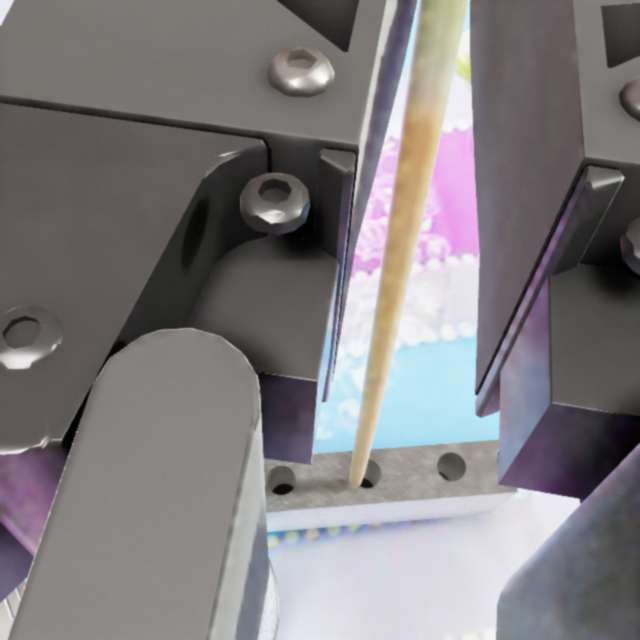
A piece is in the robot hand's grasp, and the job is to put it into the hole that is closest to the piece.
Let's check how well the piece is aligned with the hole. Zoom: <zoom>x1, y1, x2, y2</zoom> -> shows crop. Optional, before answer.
<zoom>300, 440, 400, 540</zoom>
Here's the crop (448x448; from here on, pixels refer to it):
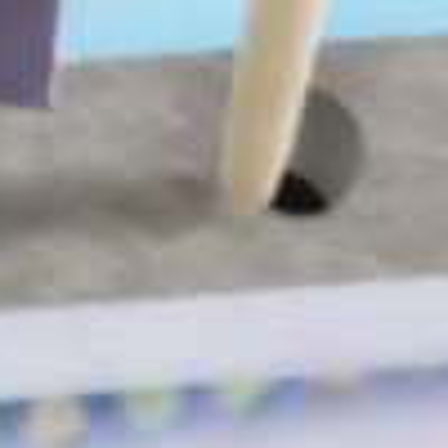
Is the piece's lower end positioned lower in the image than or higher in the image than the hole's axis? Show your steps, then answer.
Lower end at (247, 192), hole at (299, 150)
Gap along the axis ≈ 1.5 mm
Pushed straight in, it lands at (246, 196)
Its miss has a component of 46.4 px down in the image
Scale that way ≈ 12.46 px/mm
Offset = 46.4 / 12.46 = 3.7 mm
Final answer: Lower
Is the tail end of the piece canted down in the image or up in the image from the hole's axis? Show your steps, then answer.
Lower end at (247, 192)
30 mm back along its center line: (271, 57)
If it were straight, that would be at (270, 108)
The difference has a component of 52.1 px up in the image
At about 13.79 px/mm, that's 52.1 / 13.79 = 3.8 mm
Its tail end leans asin(3.8 / 30) = 7° that way, so its lower end points down in the image
Final answer: Up
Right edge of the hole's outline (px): (364, 150)
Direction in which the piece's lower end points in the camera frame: [-0.02, 0.51, 0.86]
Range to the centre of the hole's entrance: 27.9 cm
